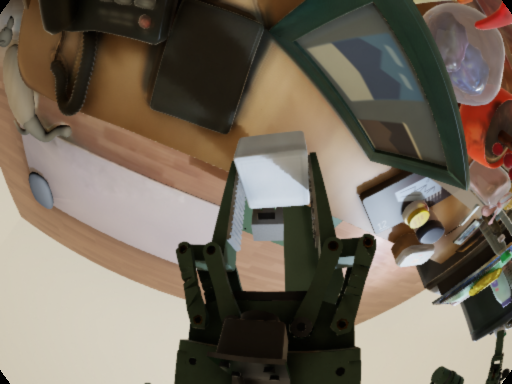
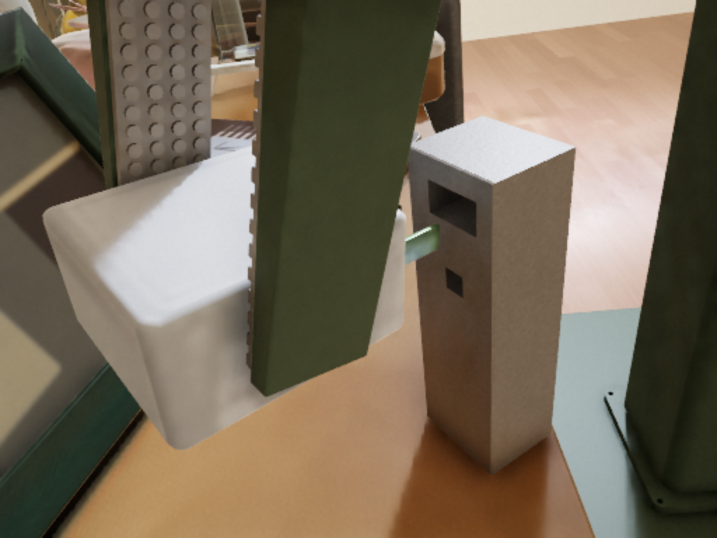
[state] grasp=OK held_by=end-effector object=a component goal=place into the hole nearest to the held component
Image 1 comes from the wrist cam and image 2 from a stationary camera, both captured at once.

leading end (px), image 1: [268, 208]
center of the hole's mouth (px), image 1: [266, 215]
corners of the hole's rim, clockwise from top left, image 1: [257, 212], [274, 212], [274, 219], [257, 219]
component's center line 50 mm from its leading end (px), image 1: [258, 166]
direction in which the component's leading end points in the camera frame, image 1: [0.20, 0.71, 0.67]
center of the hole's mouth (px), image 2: [451, 207]
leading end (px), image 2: [418, 225]
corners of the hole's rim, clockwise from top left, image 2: [427, 179], [476, 202], [476, 237], [429, 212]
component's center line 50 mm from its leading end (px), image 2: [232, 310]
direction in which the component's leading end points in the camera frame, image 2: [0.77, -0.37, 0.52]
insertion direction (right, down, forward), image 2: [0.83, -0.39, 0.40]
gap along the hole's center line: 8.0 mm
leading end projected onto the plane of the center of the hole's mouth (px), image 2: [444, 213]
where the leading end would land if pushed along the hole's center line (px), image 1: [268, 213]
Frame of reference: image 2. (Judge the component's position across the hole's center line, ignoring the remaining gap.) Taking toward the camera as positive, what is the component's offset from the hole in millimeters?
-3.8 mm
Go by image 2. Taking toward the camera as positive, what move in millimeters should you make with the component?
3.8 mm
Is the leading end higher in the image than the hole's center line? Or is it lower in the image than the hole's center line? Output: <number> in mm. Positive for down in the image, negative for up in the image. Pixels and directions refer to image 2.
0.6
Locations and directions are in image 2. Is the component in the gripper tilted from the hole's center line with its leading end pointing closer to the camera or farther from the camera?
farther
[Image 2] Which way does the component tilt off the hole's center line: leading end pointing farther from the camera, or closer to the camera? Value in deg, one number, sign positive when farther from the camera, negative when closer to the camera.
8
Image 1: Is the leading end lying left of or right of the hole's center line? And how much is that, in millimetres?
right, 2.9 mm
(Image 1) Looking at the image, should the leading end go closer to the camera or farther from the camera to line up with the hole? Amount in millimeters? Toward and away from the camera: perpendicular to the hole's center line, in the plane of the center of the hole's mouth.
closer, 2.5 mm
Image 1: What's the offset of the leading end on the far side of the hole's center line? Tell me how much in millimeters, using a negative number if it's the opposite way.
2.5
